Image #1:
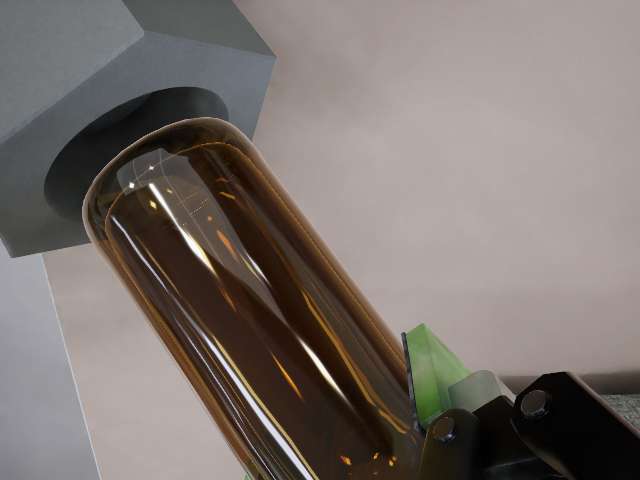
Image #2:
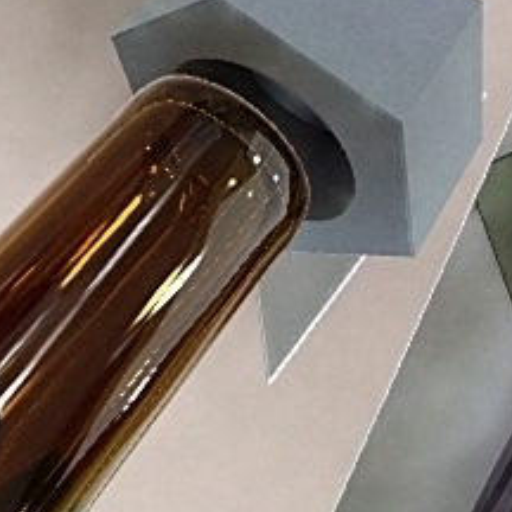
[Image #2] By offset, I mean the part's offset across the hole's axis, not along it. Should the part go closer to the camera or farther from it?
Closer

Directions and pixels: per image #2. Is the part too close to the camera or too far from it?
Too far

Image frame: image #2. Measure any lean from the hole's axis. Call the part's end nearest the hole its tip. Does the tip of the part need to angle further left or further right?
Further left

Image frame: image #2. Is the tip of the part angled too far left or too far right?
Too far right

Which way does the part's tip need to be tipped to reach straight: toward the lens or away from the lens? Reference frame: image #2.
Away from the lens, by 1.7°.

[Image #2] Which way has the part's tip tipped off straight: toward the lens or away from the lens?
Toward the lens, by 1.7°.

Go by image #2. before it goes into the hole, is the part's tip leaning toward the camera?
yes

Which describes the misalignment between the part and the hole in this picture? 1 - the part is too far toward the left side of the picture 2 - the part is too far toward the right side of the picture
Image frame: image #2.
1
